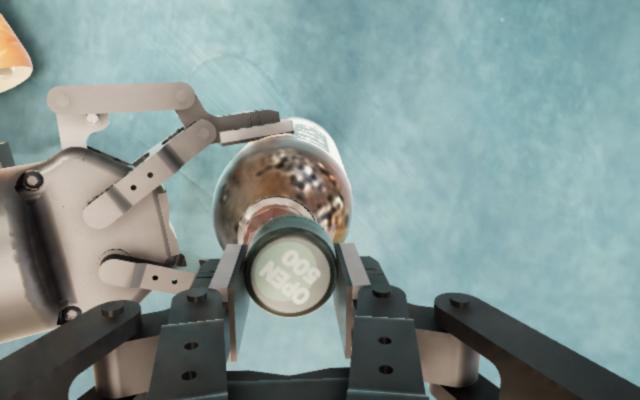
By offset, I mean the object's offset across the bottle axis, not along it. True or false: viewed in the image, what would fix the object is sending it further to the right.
False

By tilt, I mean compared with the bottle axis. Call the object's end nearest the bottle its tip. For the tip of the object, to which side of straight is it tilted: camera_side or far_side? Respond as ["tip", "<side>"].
["tip", "far_side"]

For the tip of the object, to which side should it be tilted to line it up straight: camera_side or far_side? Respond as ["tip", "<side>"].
["tip", "camera_side"]

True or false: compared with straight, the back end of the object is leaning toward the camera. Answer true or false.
true
